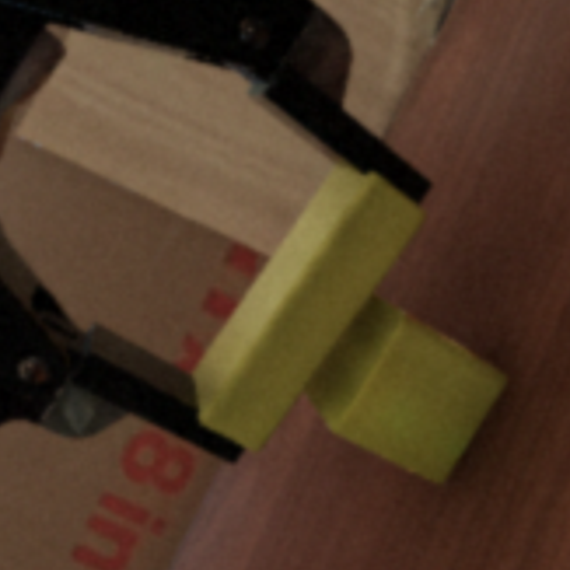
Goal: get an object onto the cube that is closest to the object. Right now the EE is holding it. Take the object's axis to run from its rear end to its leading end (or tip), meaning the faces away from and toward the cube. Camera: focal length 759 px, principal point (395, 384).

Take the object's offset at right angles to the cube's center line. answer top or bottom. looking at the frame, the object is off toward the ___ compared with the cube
top
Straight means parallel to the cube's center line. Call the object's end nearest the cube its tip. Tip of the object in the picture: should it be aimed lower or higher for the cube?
higher
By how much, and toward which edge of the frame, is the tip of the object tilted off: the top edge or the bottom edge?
4° toward the bottom edge
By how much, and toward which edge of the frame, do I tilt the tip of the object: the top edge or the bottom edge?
4° toward the top edge
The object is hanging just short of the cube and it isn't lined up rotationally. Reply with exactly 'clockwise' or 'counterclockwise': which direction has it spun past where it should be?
clockwise
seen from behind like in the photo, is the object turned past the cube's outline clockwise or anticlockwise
clockwise
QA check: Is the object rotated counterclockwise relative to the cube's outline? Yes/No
No
